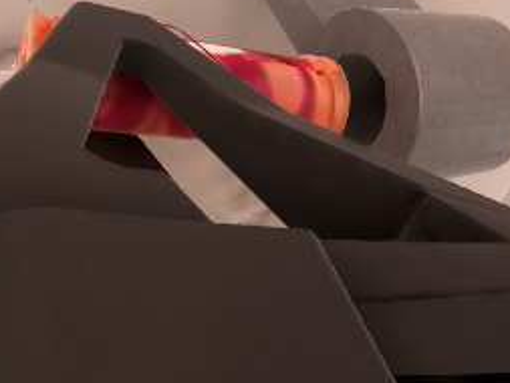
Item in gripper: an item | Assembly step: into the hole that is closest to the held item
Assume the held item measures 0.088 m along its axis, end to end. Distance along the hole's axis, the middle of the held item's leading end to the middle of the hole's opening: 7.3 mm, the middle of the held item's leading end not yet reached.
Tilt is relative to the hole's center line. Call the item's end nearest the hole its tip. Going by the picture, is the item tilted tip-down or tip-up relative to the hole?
tip-down
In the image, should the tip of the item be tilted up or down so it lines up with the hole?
up
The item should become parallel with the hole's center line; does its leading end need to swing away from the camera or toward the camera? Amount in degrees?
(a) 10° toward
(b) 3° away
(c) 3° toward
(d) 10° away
b
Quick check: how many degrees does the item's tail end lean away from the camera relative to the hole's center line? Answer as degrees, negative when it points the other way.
+3
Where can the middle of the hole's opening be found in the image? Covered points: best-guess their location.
[353, 100]
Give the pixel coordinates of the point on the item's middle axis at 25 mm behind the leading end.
[211, 91]
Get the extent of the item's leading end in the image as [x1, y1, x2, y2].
[299, 58, 353, 152]
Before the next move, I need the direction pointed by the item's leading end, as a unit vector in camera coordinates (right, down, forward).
[0.89, 0.13, 0.44]
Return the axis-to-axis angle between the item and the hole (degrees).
9°
